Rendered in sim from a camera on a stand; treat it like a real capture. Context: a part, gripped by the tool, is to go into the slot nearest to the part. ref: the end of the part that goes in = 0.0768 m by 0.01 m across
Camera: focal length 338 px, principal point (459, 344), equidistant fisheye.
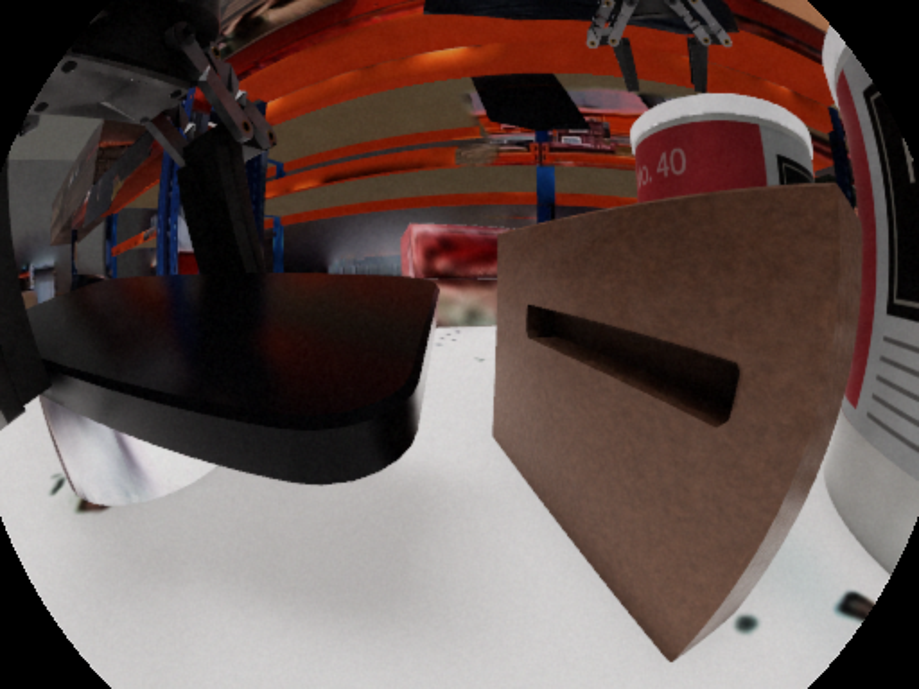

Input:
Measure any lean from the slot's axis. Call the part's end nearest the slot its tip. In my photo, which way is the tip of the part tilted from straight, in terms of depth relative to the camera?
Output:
Toward the camera

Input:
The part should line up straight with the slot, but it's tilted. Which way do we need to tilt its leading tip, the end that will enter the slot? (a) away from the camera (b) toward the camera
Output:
a

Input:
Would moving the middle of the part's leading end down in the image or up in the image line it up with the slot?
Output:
Down

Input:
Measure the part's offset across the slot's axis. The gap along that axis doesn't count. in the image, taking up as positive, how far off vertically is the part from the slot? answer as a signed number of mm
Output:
+4 mm

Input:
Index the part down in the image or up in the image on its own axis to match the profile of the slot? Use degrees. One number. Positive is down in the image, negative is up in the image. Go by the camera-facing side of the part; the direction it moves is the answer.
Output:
-9

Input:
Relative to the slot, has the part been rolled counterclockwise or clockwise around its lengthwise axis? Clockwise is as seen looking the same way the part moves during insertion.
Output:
Clockwise

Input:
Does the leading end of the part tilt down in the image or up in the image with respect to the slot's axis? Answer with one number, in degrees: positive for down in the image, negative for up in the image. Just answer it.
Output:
7

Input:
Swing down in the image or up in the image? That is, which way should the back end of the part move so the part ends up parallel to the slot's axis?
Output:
Down

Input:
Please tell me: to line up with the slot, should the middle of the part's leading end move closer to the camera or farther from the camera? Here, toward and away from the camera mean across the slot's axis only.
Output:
Farther
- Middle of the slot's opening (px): (595, 345)
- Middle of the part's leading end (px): (432, 336)
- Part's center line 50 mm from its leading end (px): (217, 322)
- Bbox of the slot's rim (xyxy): [525, 304, 741, 433]
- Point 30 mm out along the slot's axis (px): (476, 352)
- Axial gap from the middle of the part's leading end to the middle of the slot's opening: 39 mm
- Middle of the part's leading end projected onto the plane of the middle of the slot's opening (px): (599, 329)
